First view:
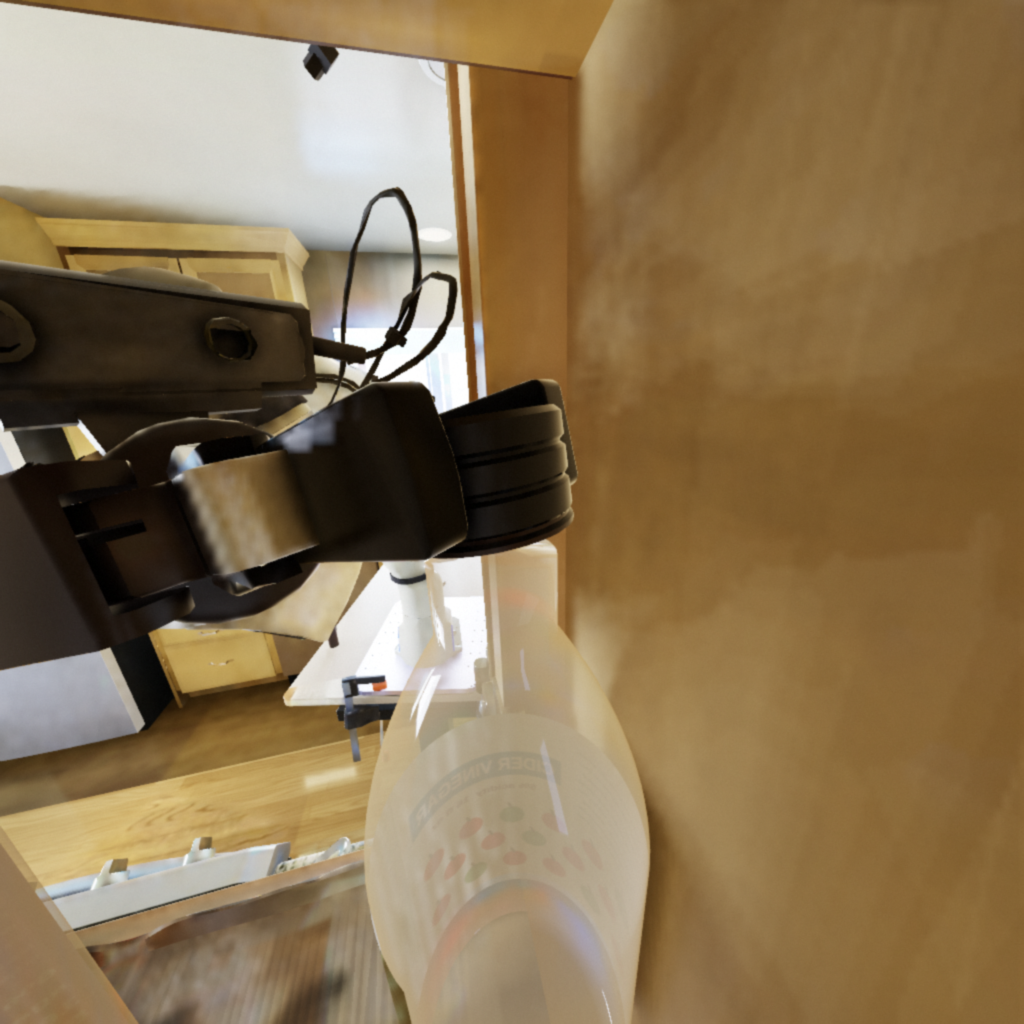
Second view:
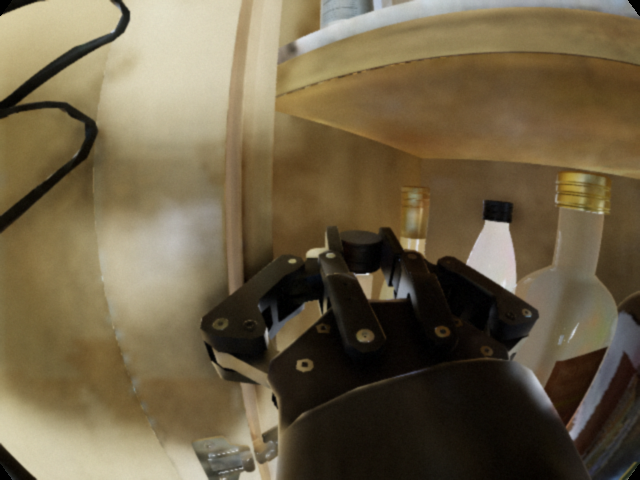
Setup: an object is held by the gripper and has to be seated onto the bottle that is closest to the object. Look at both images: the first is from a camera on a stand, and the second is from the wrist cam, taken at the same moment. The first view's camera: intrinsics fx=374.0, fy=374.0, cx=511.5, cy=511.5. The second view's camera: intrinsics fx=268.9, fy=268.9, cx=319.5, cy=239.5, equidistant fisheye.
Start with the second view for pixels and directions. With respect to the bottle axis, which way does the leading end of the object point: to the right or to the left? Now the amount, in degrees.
left, 1°
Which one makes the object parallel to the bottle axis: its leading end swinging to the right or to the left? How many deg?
right, 1°
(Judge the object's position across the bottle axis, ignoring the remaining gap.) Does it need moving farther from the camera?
No.
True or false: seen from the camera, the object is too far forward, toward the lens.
False
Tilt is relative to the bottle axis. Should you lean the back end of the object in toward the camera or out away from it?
away
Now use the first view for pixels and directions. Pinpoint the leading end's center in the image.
(489, 526)
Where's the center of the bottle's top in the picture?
(491, 553)
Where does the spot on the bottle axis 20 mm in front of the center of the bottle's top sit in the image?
(484, 448)
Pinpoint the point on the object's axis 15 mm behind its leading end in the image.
(473, 441)
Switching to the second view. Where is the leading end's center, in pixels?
(357, 264)
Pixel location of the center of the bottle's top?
(353, 275)
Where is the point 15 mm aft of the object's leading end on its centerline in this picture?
(359, 242)
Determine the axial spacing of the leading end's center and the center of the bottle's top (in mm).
6.7 mm
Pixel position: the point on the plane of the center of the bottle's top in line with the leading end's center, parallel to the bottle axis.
(356, 274)
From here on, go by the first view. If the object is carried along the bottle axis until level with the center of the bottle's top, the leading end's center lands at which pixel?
(491, 561)
